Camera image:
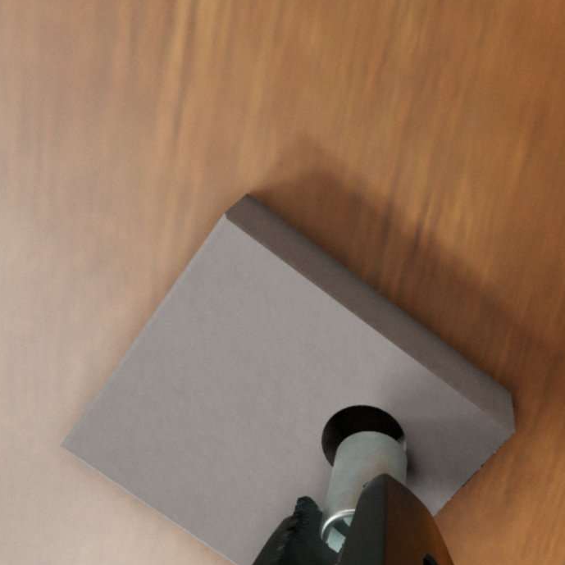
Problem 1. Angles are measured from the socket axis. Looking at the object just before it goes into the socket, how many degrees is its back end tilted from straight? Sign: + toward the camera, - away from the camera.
-9.6°

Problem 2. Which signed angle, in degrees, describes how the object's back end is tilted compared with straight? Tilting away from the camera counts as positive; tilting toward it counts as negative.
+9.6°

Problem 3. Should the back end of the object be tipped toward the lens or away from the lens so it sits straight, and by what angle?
Toward the lens, 9.6°

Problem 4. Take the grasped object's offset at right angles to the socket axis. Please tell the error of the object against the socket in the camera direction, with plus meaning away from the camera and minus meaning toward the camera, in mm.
+2 mm

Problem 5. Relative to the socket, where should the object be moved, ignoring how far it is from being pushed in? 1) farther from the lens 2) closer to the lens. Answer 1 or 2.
2

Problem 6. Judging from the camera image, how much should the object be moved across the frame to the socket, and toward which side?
2 mm toward the left

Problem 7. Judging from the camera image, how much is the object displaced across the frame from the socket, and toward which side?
2 mm toward the right

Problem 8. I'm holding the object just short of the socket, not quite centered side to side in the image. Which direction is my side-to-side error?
Rightward.
